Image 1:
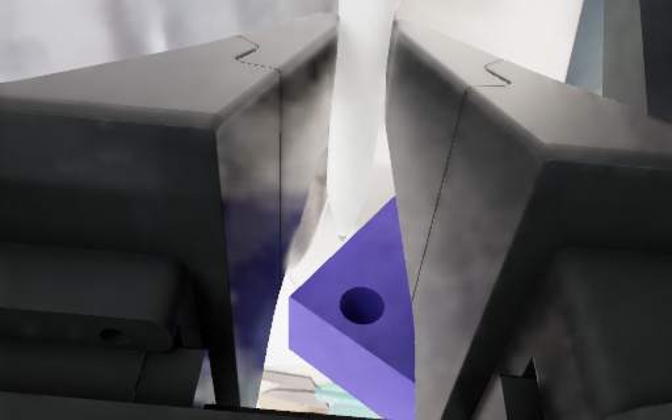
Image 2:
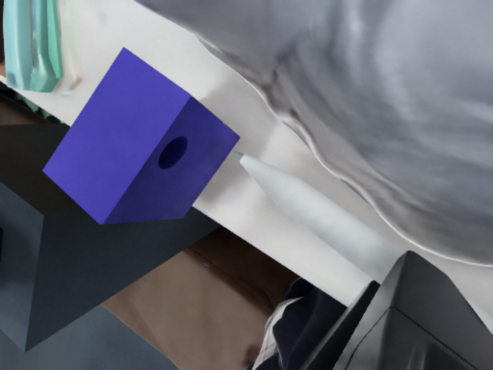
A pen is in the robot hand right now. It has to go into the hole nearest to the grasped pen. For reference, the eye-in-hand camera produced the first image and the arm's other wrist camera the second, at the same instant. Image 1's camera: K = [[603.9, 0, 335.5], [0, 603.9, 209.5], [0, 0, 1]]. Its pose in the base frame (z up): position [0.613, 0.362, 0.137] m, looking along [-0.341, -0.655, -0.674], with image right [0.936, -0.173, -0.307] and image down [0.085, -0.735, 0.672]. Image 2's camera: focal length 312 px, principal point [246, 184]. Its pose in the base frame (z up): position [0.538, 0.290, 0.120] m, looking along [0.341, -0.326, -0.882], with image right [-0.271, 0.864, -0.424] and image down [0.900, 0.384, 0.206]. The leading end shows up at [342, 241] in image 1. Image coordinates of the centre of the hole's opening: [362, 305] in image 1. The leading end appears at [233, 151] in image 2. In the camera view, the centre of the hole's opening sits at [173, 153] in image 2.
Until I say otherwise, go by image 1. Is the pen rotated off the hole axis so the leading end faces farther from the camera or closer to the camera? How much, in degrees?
0.1 deg farther
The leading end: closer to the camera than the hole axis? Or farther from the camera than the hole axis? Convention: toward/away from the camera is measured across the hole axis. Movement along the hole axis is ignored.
farther
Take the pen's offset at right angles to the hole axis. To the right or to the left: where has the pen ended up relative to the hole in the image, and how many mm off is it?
To the left, 7 mm
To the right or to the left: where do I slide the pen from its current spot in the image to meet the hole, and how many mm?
To the right, 7 mm
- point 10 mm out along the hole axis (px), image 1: [365, 282]
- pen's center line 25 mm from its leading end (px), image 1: [349, 169]
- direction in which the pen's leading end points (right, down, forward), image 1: [-0.06, 0.69, 0.72]
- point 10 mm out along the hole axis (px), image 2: [197, 172]
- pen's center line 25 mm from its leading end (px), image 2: [301, 201]
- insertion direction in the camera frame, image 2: [-0.77, -0.59, 0.23]
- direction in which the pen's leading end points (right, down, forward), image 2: [-0.77, -0.59, 0.23]
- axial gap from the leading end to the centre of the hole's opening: 14 mm
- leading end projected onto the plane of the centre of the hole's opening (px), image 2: [199, 126]
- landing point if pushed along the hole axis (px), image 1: [338, 274]
